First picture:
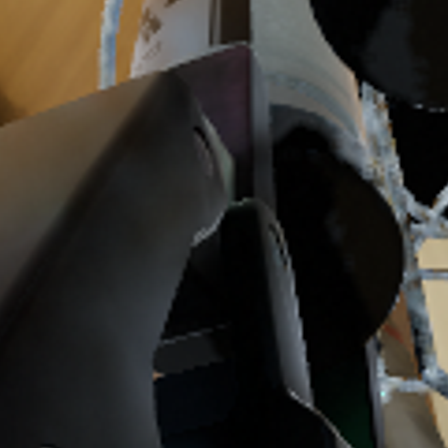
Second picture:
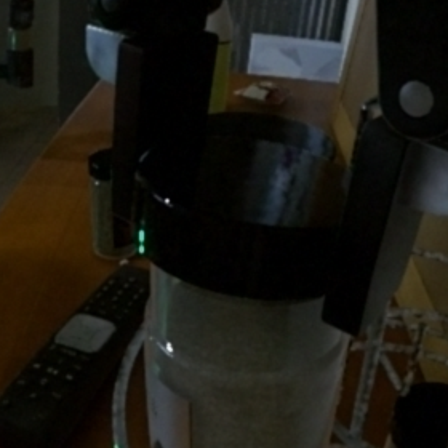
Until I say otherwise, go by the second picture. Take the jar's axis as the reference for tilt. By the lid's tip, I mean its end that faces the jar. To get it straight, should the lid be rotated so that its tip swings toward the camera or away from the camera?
Away from the camera

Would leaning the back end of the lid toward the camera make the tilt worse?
No

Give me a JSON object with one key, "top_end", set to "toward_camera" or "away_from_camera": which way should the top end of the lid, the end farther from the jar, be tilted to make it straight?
{"top_end": "toward_camera"}

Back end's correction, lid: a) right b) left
b

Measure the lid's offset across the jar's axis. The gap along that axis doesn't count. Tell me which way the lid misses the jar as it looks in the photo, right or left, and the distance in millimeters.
Left, 1.2 millimeters

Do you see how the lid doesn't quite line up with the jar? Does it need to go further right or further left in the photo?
It needs to go further right.

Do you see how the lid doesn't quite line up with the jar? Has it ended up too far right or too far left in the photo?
It's ended up too far left.

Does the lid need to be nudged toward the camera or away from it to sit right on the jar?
Toward it

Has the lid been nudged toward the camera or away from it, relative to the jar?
Away from it

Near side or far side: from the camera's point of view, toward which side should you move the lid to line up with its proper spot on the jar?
Near side
